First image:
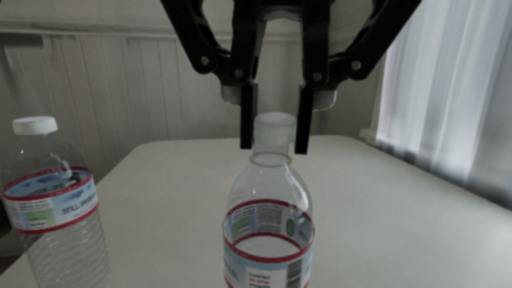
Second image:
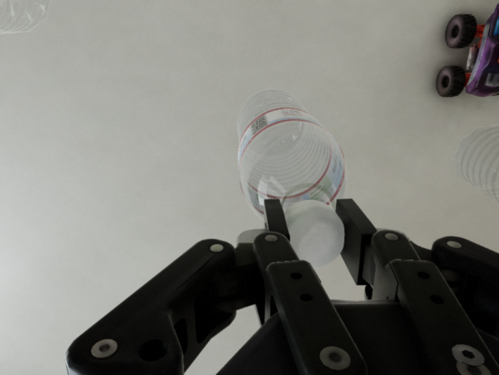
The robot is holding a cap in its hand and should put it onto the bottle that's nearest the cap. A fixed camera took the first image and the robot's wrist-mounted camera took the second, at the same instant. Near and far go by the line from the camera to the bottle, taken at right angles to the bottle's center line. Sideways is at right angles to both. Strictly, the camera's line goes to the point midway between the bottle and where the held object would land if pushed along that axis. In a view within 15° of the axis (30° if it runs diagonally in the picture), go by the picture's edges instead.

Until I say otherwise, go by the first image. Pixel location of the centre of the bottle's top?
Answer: x=271, y=143
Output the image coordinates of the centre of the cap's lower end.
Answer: x=274, y=135
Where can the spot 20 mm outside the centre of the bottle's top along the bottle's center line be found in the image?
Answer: x=272, y=112
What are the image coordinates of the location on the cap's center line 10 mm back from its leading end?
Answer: x=275, y=121
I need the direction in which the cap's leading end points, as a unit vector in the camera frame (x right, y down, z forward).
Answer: [-0.01, 0.89, 0.46]
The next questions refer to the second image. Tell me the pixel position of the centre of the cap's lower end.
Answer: x=308, y=230
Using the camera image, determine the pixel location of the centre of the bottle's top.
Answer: x=311, y=220
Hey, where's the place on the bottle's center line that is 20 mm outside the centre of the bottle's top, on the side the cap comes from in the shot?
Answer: x=321, y=242
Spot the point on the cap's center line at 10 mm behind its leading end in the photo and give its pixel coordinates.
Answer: x=313, y=238
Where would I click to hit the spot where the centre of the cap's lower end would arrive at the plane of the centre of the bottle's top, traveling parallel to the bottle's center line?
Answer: x=306, y=225
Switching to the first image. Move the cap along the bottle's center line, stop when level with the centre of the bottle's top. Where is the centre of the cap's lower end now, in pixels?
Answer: x=274, y=142
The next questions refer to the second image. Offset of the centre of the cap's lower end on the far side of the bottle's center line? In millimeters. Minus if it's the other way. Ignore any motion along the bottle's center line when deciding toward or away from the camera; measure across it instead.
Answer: 2
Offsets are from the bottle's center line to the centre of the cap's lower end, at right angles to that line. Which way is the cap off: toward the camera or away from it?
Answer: Away from the camera, 2 mm.
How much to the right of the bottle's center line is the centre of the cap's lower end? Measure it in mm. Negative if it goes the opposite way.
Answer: -3
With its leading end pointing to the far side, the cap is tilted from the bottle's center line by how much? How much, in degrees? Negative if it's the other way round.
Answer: 10
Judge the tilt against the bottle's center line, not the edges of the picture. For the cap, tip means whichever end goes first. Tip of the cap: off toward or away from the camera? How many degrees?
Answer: Away, 10°
